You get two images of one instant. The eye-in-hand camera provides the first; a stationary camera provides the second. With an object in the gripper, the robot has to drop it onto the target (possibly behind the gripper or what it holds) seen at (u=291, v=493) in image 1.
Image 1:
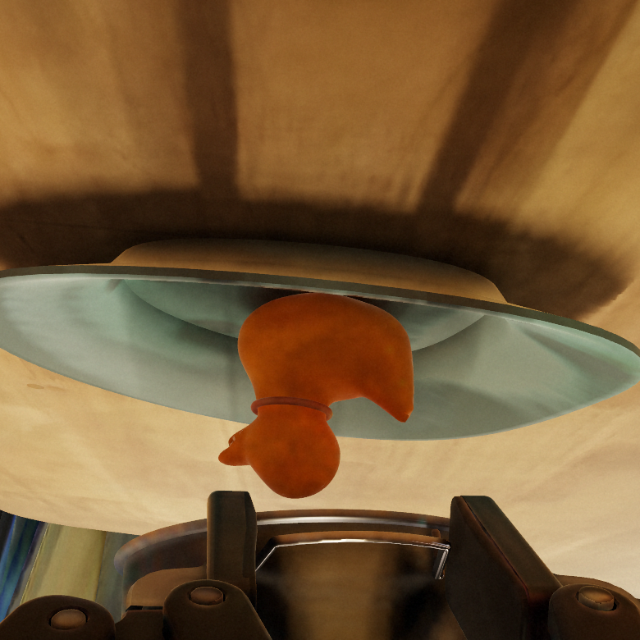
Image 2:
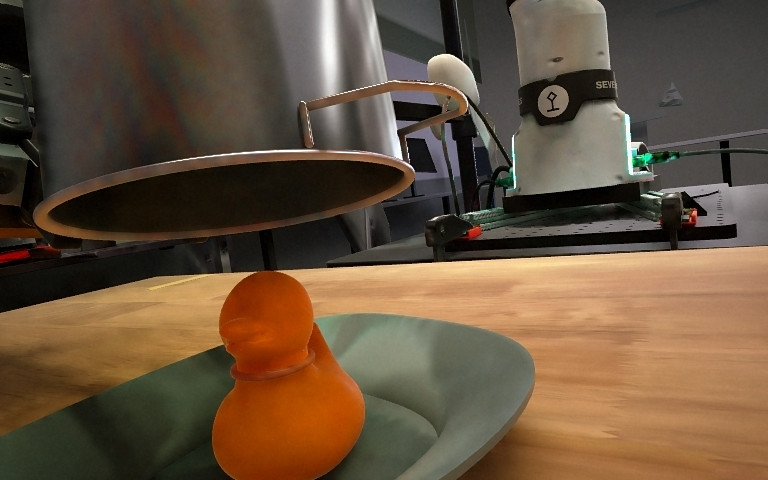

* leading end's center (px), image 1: (313, 562)
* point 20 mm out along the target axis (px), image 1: (284, 572)
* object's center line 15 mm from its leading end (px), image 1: (316, 627)
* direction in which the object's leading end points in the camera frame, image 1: [0.01, -0.88, 0.47]
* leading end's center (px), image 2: (243, 209)
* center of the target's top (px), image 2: (262, 276)
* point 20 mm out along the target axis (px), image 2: (249, 198)
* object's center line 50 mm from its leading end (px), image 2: (217, 37)
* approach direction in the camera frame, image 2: [0.13, 0.99, 0.09]
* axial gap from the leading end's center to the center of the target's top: 17.6 mm
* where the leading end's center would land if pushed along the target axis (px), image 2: (253, 272)
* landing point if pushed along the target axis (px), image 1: (319, 489)
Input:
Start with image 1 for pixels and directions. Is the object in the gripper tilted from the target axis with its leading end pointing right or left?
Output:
left
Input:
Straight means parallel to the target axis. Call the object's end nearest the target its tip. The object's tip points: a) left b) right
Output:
a
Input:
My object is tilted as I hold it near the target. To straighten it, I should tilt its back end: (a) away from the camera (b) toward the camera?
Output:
a
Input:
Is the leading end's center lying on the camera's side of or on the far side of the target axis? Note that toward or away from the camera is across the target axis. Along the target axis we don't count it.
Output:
camera's side
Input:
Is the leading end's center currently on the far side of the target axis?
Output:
no
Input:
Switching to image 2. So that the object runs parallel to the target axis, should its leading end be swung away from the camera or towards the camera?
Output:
away
